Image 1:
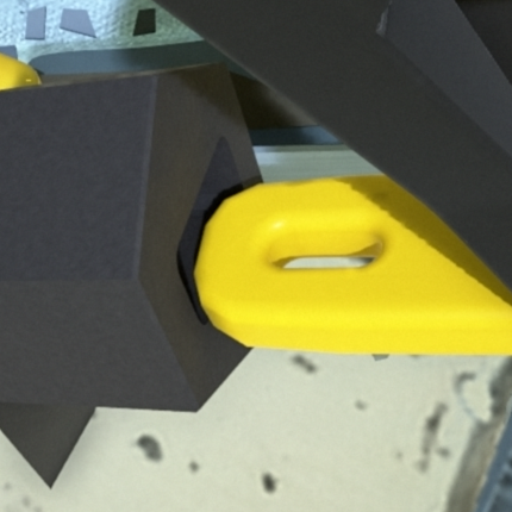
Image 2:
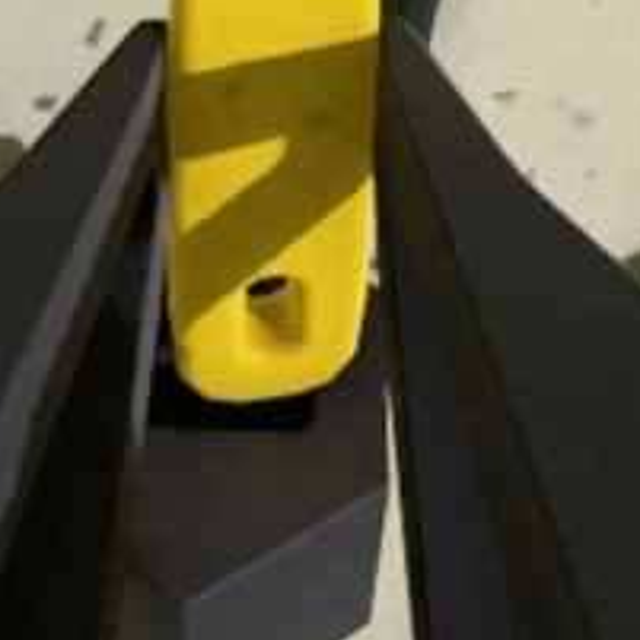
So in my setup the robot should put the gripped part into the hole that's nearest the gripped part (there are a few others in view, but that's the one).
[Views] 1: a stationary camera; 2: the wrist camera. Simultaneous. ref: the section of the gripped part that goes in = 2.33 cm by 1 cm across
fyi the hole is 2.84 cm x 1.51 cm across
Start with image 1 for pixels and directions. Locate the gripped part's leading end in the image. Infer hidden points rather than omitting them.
(206, 263)

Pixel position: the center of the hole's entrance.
(214, 227)

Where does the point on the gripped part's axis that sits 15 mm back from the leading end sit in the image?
(309, 262)

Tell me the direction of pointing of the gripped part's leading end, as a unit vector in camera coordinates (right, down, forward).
[-0.91, 0.02, 0.41]

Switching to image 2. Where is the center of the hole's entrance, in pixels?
(212, 372)

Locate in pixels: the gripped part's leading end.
(265, 368)

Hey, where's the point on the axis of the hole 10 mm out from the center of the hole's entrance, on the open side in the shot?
(211, 327)

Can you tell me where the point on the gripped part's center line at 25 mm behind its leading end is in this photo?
(268, 248)

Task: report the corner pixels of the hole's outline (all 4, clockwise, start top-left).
(115, 316), (320, 323), (317, 433), (92, 426)

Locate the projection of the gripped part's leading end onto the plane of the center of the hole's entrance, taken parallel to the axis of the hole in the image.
(265, 370)

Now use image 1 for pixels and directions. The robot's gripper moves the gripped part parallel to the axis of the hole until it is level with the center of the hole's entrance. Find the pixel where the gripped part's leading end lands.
(203, 263)

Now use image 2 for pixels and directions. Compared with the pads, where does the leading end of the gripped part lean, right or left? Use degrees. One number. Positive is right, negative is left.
-1.3

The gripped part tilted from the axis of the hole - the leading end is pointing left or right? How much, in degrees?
0.2 degrees left

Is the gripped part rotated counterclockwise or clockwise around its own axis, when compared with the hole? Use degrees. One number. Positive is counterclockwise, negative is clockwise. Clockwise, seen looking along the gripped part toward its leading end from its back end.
+10.7

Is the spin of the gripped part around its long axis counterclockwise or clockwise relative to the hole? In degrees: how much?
10.7 degrees counterclockwise

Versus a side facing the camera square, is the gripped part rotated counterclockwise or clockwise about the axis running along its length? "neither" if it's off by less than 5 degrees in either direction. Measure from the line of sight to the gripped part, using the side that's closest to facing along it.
counterclockwise

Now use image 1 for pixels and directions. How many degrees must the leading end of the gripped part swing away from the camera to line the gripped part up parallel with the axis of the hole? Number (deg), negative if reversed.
+0.3
